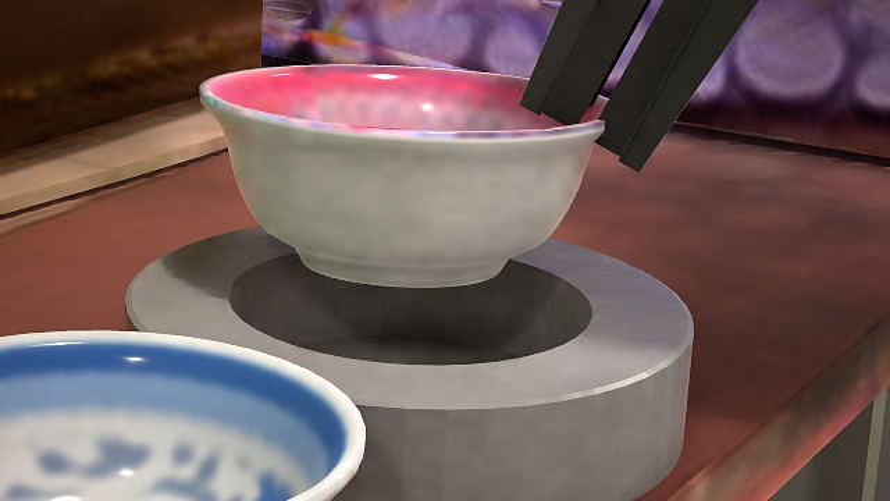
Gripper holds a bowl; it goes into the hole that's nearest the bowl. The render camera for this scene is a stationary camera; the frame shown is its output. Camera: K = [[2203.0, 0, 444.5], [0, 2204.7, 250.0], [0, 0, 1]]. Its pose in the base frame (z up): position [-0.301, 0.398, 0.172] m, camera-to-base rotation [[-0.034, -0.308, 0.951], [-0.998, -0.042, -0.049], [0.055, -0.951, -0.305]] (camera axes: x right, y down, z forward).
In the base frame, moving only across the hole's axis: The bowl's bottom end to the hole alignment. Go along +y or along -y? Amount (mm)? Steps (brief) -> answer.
Move right ≈ 2.3 mm, along [-0.03, -1.00, 0.00]
Move to the far side ≈ -14.5 mm, along [1.00, -0.03, 0.00]
y: 2.3 × -1.0 + -14.5 × -0.03 = -1.9 mm
Final answer: -y, 1.9 mm

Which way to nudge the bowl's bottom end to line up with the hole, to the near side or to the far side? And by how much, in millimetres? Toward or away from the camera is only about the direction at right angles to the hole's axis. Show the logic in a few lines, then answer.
Leading end at [401, 263], hole at [410, 300]
Gap along the axis ≈ 2.8 mm
Pushed straight in, it lands at [400, 276]
Its miss has a component of 22.8 px to the far side
Scale that way ≈ 1.57 px/mm
Offset = 22.8 / 1.57 = 14.5 mm
Final answer: Near side, 14.5 mm

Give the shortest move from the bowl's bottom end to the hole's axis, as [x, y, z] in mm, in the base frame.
[-14.6, -1.8, 0.0]

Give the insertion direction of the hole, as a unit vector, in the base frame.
[0.00, 0.00, -1.00]

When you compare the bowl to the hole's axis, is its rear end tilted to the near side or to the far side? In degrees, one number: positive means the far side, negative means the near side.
5

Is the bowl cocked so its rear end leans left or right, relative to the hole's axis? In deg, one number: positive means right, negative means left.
0

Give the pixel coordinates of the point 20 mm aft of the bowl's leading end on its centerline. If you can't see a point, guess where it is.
[406, 169]

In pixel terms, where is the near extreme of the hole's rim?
[407, 364]

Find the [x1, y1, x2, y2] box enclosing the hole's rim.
[228, 244, 592, 365]

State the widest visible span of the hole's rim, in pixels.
364 px

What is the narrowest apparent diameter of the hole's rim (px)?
119 px

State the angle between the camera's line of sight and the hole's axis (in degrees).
71°

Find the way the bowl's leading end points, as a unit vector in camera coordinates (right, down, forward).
[-0.05, 0.97, 0.22]

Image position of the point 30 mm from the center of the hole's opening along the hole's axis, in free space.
[418, 157]

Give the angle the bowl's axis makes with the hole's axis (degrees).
5°
